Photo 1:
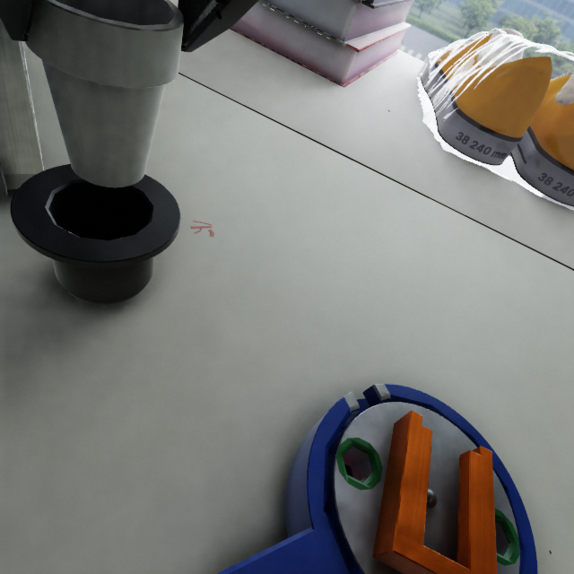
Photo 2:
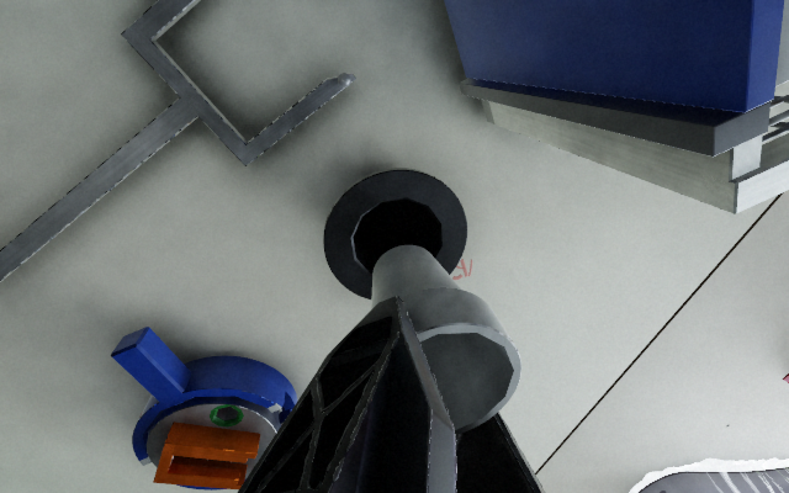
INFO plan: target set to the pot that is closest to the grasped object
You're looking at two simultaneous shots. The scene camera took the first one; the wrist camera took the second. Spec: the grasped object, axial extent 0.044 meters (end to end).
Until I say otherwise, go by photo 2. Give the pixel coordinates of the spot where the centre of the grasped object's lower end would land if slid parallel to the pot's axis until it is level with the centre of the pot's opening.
(395, 249)
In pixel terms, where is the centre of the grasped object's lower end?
(405, 273)
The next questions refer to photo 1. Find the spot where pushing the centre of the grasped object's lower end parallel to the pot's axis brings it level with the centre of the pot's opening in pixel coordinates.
(111, 209)
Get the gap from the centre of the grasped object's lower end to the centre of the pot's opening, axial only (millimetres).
16.3 mm
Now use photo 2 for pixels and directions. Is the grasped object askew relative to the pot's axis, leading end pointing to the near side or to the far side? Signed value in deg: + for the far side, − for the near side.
-1
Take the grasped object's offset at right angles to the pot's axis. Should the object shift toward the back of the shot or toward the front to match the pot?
Toward the front
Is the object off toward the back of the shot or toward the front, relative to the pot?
Toward the back
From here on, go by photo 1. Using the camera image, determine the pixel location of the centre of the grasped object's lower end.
(109, 167)
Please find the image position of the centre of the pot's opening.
(102, 206)
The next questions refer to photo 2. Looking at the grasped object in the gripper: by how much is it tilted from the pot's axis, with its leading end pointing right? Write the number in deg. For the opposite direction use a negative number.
1
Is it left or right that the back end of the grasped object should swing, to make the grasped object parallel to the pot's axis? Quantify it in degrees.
Right, 1°
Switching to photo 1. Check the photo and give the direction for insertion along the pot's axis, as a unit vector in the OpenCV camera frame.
[-0.30, 0.64, 0.71]
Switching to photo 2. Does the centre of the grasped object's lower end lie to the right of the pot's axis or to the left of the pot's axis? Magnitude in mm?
Left, 1.6 mm
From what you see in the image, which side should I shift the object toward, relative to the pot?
The right
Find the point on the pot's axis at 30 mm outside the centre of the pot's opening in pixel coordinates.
(417, 289)
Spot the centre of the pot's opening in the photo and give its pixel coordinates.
(397, 242)
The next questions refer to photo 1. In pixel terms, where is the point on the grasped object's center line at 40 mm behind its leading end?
(106, 14)
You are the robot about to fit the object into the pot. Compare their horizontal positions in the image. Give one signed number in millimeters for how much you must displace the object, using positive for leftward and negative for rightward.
+2.5 mm
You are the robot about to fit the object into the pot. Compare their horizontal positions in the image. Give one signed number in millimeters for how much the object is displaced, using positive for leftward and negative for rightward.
-2.5 mm
